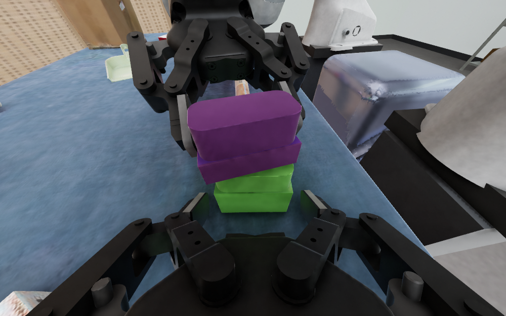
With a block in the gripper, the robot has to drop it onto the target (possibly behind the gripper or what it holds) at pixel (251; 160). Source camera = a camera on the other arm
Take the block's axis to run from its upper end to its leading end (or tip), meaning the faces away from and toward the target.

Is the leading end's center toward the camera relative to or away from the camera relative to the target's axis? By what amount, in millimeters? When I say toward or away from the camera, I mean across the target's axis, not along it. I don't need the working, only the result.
Away, 1.0 mm
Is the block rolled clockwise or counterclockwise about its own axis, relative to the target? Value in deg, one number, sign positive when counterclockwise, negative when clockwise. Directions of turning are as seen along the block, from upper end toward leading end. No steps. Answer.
+16
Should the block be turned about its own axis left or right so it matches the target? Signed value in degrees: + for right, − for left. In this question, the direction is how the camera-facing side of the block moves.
-16
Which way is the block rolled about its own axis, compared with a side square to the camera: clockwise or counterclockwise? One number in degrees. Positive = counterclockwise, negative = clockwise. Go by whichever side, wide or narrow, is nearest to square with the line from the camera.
+12
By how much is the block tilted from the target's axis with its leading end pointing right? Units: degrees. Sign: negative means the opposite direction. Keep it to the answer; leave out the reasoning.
0
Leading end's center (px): [248, 157]
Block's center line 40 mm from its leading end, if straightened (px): [244, 109]
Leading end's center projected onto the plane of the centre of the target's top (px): [248, 159]
